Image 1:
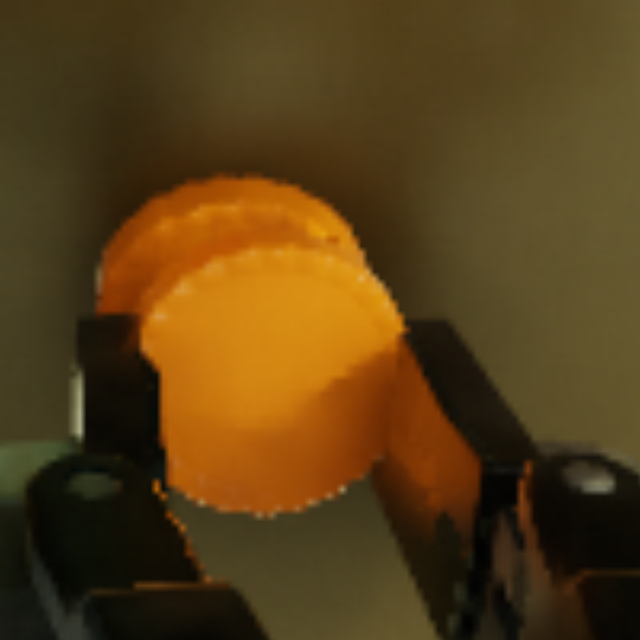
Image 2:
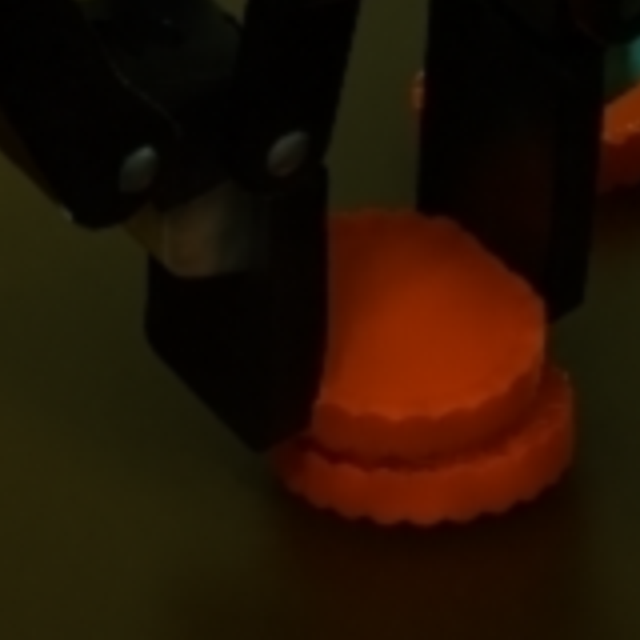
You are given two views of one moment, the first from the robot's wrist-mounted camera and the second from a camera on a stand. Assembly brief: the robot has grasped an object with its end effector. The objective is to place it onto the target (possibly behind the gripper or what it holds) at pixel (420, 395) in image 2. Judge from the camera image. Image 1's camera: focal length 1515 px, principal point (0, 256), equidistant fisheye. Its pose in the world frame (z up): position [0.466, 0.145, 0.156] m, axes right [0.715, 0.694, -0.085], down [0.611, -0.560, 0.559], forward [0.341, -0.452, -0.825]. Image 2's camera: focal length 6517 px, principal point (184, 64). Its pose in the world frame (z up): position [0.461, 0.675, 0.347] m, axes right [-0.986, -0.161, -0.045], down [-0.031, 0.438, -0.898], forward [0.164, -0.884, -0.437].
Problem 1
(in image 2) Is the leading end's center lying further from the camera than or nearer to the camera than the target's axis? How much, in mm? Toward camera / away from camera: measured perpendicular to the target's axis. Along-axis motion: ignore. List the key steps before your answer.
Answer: Image 2: leading end at (388, 356), target at (420, 395)
Image 1: leading end at (262, 362), target at (234, 324)
Let g be the gap along the axis, d the offset away from image 2's camera, and s the offset to the right in image 2
s ≈ -3.2 mm
In image 2 it looks 4.2 mm out along the axis: 0.88 g + 0.48 d = 4.2
In image 1 it looks 2.8 mm across the axis (right is positive): -0.69 d - 0.72 s = 2.8
Solving: g = 5.2 mm, d = -0.7 mm
Answer: nearer, 0.7 mm
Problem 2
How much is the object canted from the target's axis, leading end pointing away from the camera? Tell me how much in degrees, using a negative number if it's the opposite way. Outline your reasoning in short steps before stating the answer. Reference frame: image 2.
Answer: If it were straight, the object would be seen about 61° from end-on
It's seen about 47° from end-on
Its back end leans 61 - 47 = 14° nearer to the camera, so its leading end points further from the camera
Answer: +14
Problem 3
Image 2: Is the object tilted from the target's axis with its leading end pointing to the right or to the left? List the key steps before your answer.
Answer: Leading end at (388, 356)
10 mm back along its center line: (395, 285)
If it were straight, that would be at (385, 271)
The difference has a component of 9.4 px to the right
At about 9.66 px/mm, that's 9.4 / 9.66 = 1.0 mm
Its back end leans asin(1.0 / 10) = 6° that way, so its leading end points to the left
Answer: left
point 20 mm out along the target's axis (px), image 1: (241, 439)
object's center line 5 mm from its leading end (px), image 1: (268, 380)
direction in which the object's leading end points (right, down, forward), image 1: [0.02, -0.33, 0.94]
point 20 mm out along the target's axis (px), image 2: (414, 226)
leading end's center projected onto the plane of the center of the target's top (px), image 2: (389, 399)
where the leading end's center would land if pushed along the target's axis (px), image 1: (259, 334)
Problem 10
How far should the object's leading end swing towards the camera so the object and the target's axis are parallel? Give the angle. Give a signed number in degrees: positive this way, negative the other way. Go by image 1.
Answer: +14
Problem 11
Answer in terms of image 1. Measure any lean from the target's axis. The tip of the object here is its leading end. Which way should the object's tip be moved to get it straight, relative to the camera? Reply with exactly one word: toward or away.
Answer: toward
